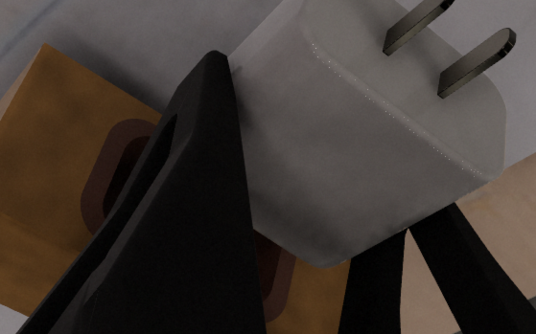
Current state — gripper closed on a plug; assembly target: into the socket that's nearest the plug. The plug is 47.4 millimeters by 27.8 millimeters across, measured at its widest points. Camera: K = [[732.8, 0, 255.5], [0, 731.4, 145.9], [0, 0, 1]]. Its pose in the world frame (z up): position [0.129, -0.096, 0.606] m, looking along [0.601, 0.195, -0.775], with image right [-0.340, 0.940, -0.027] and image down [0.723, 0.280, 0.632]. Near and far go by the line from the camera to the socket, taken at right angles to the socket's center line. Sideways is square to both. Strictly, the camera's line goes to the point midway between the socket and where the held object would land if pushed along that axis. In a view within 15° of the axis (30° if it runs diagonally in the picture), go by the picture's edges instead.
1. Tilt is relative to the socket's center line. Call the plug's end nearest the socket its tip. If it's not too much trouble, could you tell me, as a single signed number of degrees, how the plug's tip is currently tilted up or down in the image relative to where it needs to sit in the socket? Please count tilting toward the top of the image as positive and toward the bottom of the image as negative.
-5°
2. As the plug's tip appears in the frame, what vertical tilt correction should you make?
Tip tilted up
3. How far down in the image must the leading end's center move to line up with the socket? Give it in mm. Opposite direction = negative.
0
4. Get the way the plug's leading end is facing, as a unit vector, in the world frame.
[0.94, -0.25, -0.24]
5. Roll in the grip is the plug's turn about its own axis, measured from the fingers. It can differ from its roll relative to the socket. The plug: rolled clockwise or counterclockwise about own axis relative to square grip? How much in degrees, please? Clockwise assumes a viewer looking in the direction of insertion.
clockwise, 13°
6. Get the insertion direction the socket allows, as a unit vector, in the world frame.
[0.91, -0.29, -0.31]
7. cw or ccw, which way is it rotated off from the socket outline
cw
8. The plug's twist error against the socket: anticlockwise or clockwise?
The twist error is clockwise.
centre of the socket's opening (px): (200, 220)
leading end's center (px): (262, 181)
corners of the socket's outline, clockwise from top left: (135, 123), (289, 216), (265, 317), (92, 225)
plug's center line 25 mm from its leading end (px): (332, 128)
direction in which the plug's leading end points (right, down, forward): [-0.55, 0.46, 0.70]
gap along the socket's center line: 27 mm
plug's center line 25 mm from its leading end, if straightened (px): (335, 138)
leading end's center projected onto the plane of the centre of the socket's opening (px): (199, 218)
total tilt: 5°
